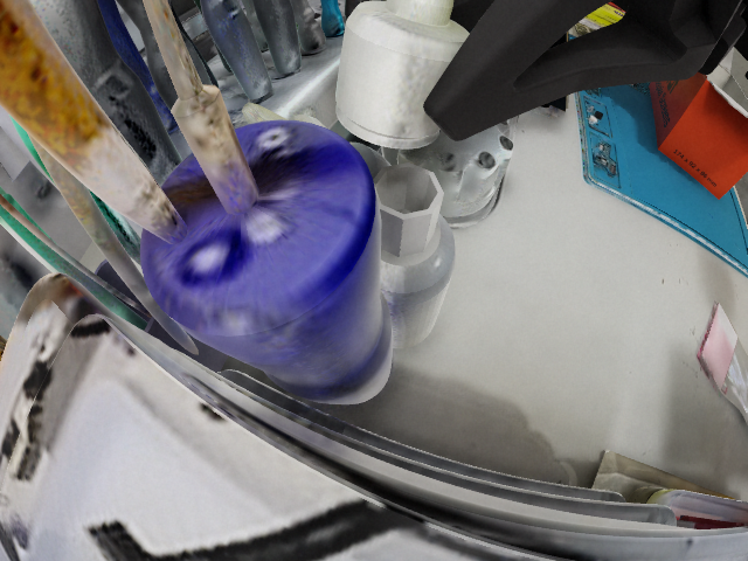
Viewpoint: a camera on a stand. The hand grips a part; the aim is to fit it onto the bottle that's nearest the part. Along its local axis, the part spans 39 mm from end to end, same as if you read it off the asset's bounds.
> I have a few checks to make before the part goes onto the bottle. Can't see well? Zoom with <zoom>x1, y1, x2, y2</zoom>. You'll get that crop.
<zoom>190, 0, 560, 370</zoom>
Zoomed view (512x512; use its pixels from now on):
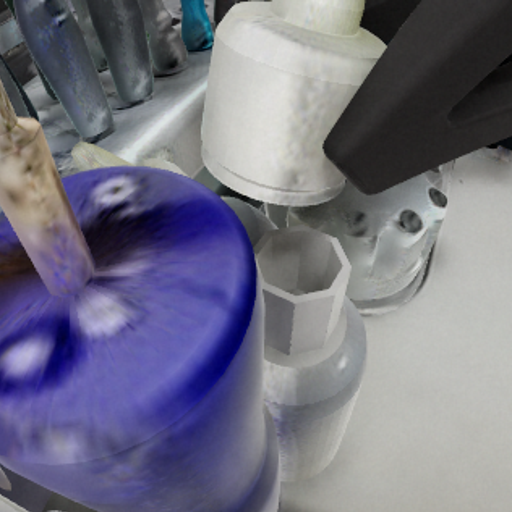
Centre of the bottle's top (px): (299, 261)
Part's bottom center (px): (276, 157)
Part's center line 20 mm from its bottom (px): (312, 36)
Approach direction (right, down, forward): [0.02, 0.41, 0.91]
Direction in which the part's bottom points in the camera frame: [-0.19, 0.45, 0.87]
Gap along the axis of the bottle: 19.3 mm
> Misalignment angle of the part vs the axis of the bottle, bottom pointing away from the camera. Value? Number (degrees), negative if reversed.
-4
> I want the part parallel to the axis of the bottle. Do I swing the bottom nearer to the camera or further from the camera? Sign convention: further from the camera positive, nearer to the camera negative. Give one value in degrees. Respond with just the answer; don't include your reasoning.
4
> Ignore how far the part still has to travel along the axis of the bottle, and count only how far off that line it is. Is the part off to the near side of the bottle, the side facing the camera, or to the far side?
far
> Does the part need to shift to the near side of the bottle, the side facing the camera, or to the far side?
near
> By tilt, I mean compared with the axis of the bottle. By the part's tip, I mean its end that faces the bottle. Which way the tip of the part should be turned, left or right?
It should be turned to the right.
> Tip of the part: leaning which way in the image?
Left
